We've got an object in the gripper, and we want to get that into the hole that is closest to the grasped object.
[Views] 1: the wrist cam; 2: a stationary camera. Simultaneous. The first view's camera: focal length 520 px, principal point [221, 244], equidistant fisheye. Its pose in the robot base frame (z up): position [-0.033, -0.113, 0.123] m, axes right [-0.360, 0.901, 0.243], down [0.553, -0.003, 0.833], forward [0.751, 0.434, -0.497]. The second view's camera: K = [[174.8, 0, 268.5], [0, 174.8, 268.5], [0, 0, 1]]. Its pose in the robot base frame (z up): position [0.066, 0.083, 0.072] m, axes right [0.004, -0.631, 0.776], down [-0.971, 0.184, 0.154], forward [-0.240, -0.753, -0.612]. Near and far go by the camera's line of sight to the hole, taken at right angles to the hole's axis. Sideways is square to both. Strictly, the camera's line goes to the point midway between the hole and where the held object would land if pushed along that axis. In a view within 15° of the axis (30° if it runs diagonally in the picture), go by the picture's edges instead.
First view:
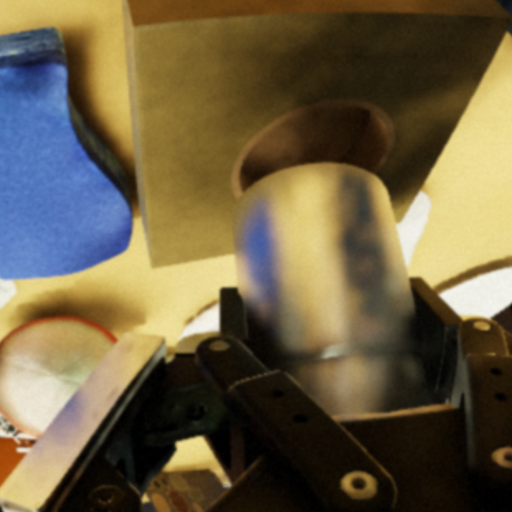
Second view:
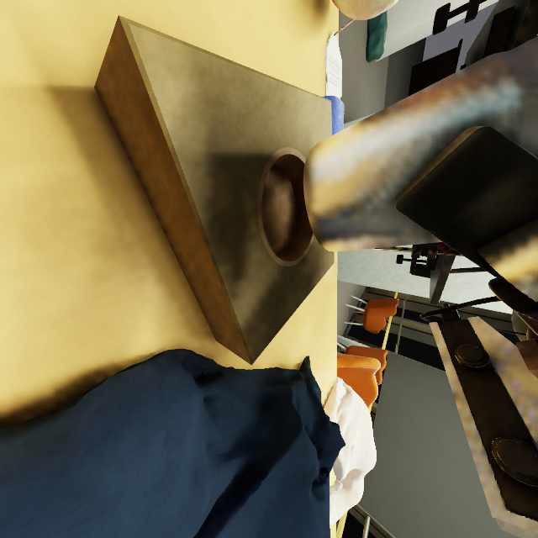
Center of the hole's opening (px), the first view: [315, 163]
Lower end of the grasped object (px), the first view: [308, 196]
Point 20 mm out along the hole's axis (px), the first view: [335, 208]
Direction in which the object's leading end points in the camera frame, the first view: [-0.08, -0.92, 0.38]
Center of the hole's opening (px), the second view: [294, 212]
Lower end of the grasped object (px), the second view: [320, 203]
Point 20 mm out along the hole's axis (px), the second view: [329, 210]
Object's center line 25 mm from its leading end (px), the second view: [374, 189]
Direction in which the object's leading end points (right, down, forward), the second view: [-0.82, 0.06, 0.58]
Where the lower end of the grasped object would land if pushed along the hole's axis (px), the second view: [300, 205]
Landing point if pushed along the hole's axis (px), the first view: [296, 169]
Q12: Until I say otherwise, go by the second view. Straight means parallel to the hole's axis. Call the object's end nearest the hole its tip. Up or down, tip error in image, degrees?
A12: Down 10.8°
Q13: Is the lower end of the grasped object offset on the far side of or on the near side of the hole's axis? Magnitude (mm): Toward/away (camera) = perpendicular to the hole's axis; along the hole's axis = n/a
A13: 6 mm to the far side
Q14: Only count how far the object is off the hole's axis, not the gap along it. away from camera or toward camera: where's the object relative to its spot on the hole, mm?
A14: away from camera, 6 mm
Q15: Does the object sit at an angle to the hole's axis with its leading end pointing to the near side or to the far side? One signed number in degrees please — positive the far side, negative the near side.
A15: -6.5
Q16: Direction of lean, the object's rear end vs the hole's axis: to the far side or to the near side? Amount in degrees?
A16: 6.5° to the far side
